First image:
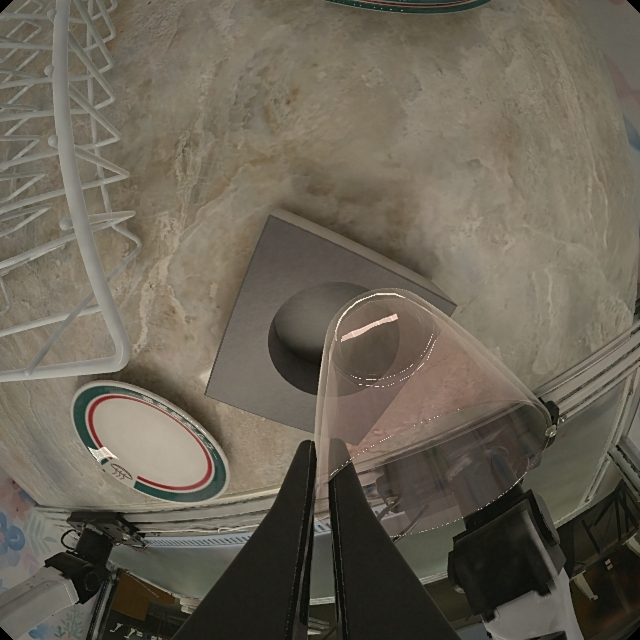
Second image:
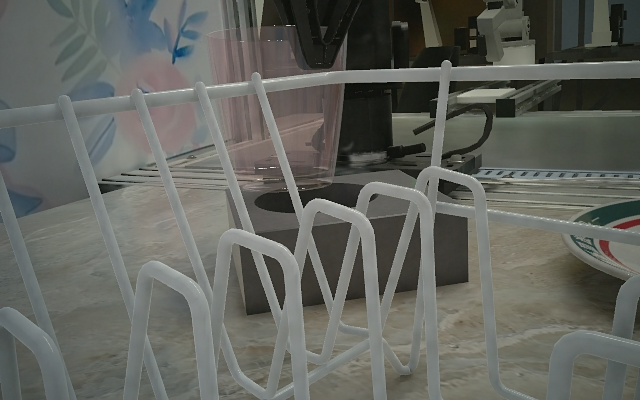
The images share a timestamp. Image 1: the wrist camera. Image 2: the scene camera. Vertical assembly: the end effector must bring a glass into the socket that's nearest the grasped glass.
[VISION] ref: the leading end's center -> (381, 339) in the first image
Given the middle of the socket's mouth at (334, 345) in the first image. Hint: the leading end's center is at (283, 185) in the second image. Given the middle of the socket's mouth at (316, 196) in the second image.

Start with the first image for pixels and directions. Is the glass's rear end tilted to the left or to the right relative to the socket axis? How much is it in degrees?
1 degree right
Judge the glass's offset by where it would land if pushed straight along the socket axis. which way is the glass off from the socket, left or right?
right
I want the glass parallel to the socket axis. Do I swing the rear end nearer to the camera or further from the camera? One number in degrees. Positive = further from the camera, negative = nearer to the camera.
-5
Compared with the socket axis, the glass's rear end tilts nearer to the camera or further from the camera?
further
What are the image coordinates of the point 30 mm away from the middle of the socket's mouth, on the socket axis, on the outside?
(338, 377)
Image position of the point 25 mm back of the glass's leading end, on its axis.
(394, 367)
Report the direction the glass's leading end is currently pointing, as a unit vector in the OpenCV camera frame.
[-0.07, -0.49, 0.87]
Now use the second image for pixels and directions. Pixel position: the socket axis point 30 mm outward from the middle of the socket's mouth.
(312, 146)
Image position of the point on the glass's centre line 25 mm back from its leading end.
(281, 145)
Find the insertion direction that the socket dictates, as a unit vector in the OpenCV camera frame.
[0.07, 0.97, 0.24]
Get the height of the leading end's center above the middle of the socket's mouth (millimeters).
4.5
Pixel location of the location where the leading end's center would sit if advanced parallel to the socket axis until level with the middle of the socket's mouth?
(284, 192)
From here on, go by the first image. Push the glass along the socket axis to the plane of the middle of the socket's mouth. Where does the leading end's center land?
(380, 335)
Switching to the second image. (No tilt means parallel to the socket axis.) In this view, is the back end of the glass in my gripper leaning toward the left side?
No
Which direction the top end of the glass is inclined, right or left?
It is inclined to the right.
